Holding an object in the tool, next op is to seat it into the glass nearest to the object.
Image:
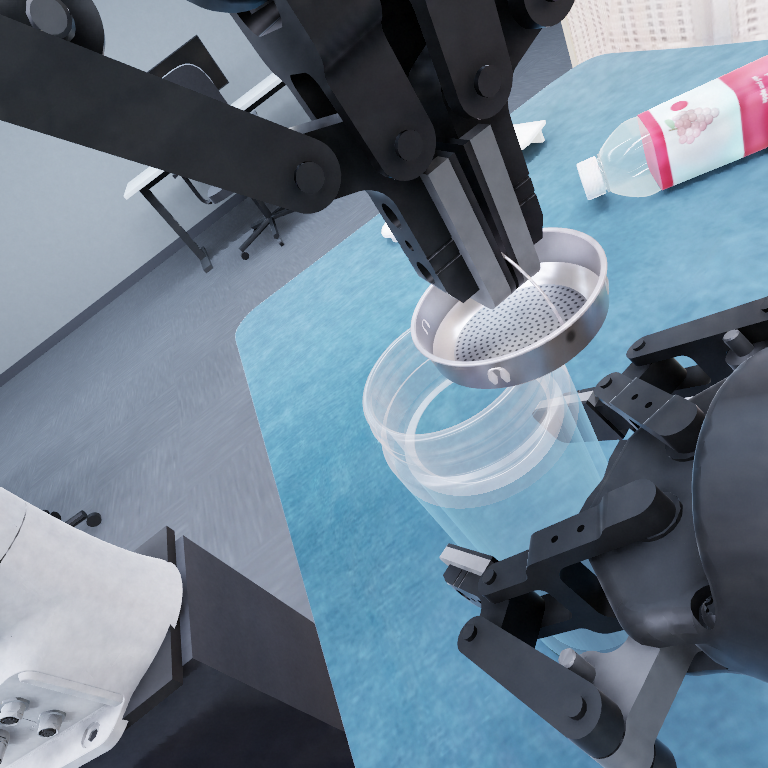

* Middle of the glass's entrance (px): (441, 364)
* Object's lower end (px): (518, 331)
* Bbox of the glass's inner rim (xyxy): [369, 307, 525, 432]
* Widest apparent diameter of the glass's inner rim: 172 px
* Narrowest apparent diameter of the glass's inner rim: 102 px
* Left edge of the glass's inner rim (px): (369, 405)
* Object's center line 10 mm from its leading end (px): (506, 304)
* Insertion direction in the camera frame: [0.49, 0.65, 0.58]
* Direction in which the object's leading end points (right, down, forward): [0.48, 0.65, 0.59]
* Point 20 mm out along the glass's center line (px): (413, 320)
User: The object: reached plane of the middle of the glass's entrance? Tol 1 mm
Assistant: No
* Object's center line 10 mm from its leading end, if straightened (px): (505, 304)
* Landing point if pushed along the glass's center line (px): (534, 364)
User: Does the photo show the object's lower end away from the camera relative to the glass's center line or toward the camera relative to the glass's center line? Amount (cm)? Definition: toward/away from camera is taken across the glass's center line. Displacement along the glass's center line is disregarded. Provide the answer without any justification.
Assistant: 2.11 cm toward
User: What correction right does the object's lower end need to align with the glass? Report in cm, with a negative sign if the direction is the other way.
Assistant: -2.42
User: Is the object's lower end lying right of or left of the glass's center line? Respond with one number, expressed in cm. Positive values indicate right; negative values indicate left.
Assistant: 2.42
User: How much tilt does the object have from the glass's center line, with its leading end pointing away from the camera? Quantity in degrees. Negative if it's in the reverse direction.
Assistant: 1
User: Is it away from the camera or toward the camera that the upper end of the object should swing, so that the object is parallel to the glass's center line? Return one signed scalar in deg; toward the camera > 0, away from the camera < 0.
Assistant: -1
